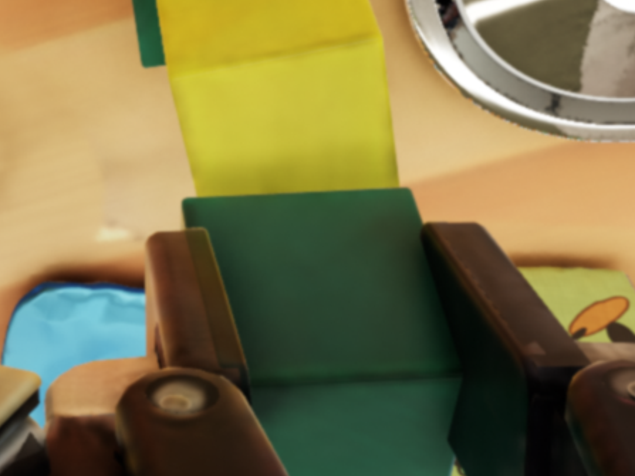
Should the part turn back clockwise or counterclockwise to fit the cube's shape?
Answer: counterclockwise
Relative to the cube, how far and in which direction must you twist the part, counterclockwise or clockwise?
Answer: Twist it 10° counterclockwise.
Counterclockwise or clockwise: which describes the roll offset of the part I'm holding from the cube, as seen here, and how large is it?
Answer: Clockwise, 10°.
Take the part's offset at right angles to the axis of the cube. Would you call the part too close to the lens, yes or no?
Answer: No
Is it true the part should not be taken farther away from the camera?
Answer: Yes
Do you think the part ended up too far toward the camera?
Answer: No
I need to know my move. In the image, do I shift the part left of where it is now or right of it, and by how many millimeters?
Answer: Right of it, 4.1 mm
